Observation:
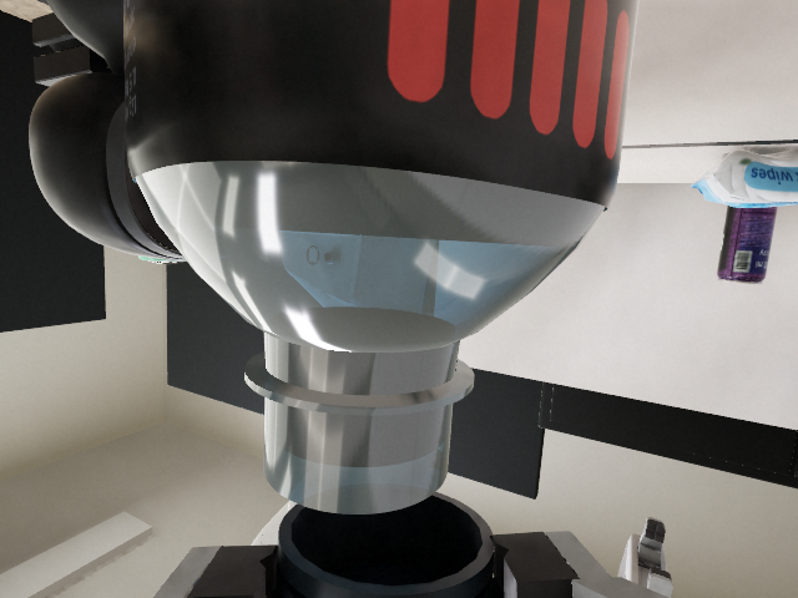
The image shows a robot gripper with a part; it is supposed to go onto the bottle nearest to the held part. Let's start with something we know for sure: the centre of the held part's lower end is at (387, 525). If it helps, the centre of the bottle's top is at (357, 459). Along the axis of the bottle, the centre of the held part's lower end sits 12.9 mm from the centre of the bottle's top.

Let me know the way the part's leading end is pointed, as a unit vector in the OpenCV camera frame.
[0.06, -1.00, 0.00]
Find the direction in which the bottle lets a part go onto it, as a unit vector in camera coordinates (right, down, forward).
[0.06, -0.99, -0.13]
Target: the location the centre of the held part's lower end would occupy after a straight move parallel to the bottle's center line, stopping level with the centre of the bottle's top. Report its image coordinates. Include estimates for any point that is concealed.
(391, 460)
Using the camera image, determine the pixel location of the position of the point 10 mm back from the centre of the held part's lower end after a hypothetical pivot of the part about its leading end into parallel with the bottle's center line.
(384, 574)
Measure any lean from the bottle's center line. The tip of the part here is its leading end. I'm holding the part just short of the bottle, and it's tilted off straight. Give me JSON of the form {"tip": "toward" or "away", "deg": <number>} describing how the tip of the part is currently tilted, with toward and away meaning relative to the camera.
{"tip": "away", "deg": 8.0}
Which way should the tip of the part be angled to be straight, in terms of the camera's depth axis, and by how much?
Toward the camera, 8.0°
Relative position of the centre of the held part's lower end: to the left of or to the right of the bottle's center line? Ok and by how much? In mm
Right, 6.1 mm
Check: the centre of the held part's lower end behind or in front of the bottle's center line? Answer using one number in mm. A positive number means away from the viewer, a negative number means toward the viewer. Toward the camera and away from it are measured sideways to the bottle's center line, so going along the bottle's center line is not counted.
0.1
